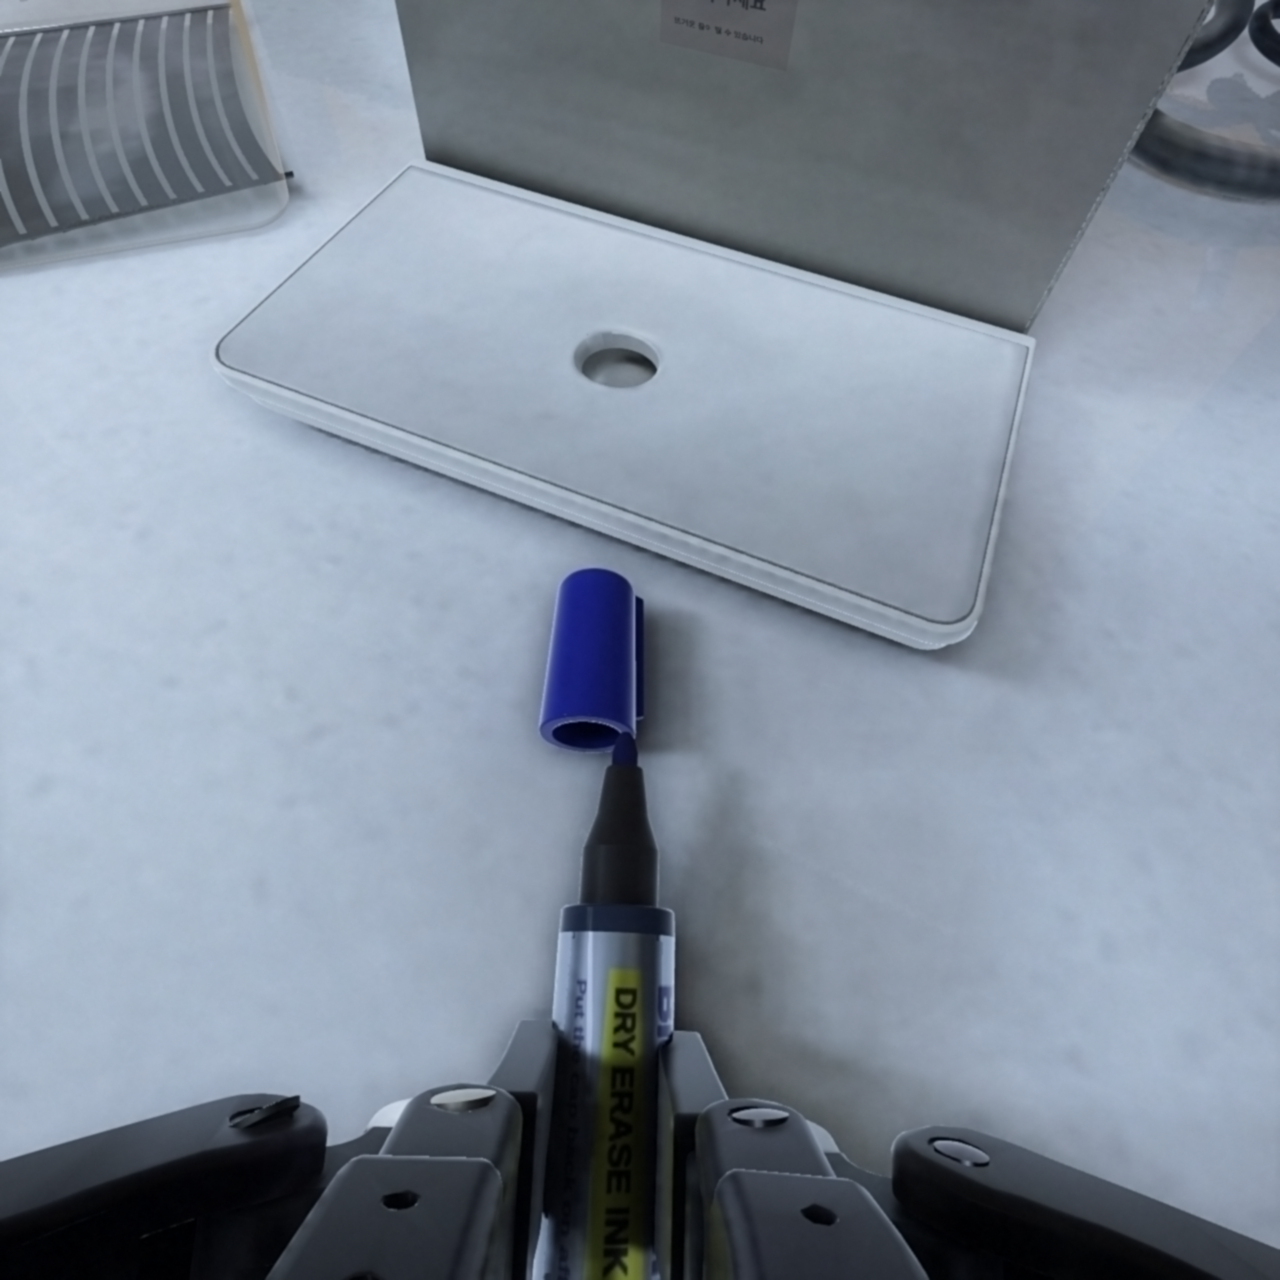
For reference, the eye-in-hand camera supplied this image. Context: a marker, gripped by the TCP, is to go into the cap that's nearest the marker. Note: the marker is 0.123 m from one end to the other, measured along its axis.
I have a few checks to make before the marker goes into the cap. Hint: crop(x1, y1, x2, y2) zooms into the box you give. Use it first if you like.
crop(490, 640, 750, 900)
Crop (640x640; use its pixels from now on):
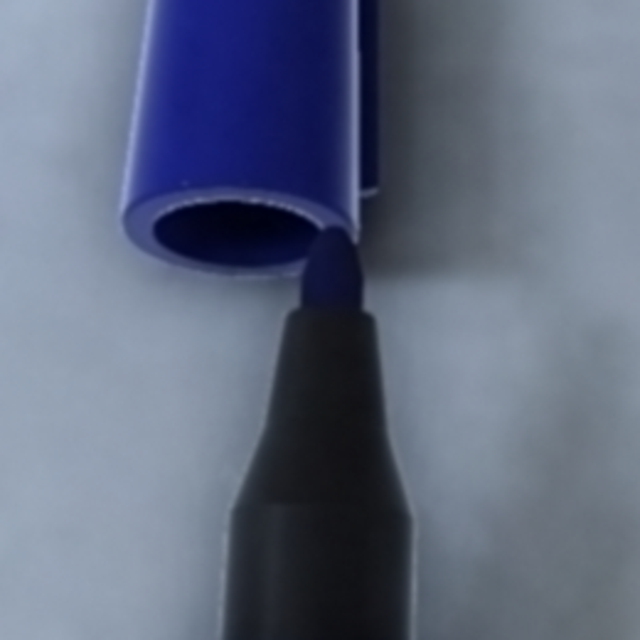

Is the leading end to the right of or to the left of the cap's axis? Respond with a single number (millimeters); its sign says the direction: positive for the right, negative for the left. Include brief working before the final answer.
Leading end at (335, 224), cap at (238, 234)
Gap along the axis ≈ 2.8 mm
Pushed straight in, it lands at (336, 190)
Its miss has a component of 95.0 px to the right
Scale that way ≈ 13.14 px/mm
Offset = 95.0 / 13.14 = 7.2 mm
Answer: +7.2

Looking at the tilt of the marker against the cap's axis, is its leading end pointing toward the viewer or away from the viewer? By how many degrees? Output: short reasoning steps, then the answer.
Leading end at (335, 224)
20 mm back along its center line: (322, 503)
If it were straight, that would be at (324, 498)
The difference has a component of 7.0 px away from the viewer
At about 3.88 px/mm, that's 7.0 / 3.88 = 1.8 mm
Its rear end leans asin(1.8 / 20) = 5° that way, so its leading end points toward the viewer
Answer: Toward, 5°

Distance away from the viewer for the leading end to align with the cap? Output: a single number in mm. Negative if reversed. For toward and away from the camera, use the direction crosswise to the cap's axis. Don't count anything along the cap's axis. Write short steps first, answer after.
Leading end at (335, 224), cap at (238, 234)
Gap along the axis ≈ 2.8 mm
Pushed straight in, it lands at (336, 190)
Its miss has a component of 49.1 px toward the viewer
Scale that way ≈ 5.24 px/mm
Offset = 49.1 / 5.24 = 9.4 mm
Answer: +9.4

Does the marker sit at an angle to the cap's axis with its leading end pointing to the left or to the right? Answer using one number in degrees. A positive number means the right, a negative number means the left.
0

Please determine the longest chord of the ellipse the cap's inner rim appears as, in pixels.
174 px

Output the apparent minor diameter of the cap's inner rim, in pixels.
67 px

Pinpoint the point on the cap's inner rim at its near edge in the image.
(238, 199)

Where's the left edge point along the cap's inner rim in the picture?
(151, 230)

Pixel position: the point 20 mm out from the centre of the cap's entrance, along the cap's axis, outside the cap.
(221, 489)

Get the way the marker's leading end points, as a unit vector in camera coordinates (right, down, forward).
[0.04, -0.91, 0.42]
